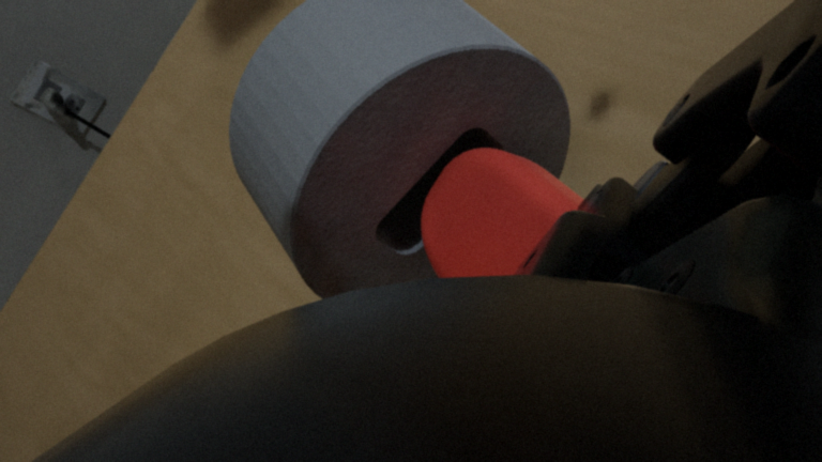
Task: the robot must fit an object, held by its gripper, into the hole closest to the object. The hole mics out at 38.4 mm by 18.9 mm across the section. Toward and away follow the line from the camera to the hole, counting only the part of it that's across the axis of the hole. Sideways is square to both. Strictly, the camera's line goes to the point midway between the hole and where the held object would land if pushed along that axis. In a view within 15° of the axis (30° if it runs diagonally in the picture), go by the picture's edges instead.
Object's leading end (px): [453, 184]
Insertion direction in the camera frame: [-0.48, -0.59, 0.64]

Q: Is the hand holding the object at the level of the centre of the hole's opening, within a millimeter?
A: Yes
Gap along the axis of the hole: 0 mm
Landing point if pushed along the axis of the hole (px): [452, 183]

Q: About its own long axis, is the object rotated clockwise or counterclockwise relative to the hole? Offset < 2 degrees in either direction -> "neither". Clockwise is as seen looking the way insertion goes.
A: Counterclockwise
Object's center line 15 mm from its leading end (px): [486, 219]
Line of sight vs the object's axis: 50 degrees

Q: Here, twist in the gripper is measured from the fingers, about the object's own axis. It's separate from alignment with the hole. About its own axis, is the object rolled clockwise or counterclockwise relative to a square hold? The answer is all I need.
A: Counterclockwise
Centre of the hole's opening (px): [440, 193]

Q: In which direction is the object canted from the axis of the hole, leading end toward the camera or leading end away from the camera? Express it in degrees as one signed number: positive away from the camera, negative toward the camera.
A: 0
